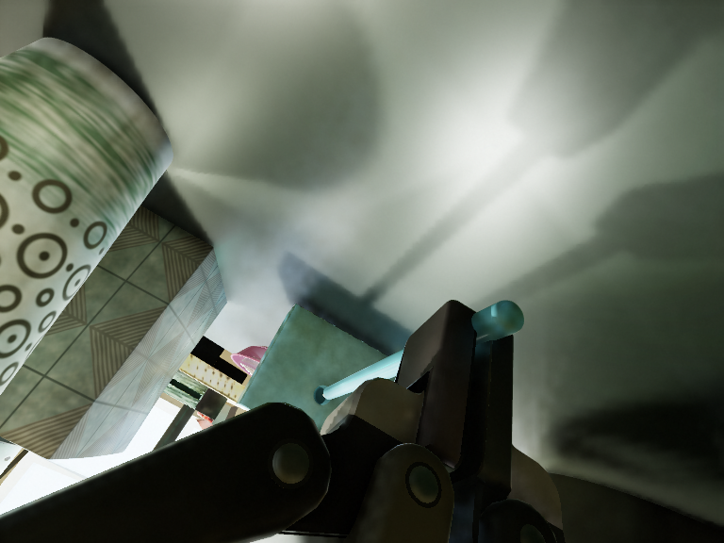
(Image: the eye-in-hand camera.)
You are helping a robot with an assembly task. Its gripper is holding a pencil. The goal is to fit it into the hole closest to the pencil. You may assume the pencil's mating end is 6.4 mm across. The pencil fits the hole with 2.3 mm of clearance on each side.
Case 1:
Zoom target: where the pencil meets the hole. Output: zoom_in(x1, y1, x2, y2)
zoom_in(280, 340, 380, 440)
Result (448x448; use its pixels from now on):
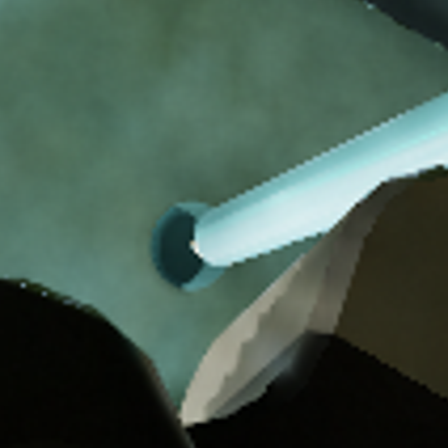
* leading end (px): (197, 246)
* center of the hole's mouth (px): (191, 245)
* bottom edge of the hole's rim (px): (190, 289)
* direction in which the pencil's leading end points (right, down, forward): [-0.30, 0.37, 0.88]
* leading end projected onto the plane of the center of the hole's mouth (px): (195, 247)
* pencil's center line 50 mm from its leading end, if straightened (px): (317, 232)
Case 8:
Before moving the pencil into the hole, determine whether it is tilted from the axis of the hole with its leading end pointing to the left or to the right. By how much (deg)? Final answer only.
right, 3 degrees
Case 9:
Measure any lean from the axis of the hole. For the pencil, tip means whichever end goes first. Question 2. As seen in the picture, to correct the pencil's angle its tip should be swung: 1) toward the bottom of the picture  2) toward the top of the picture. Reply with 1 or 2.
2
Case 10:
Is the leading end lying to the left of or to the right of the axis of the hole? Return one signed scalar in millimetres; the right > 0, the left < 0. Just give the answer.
+0.5
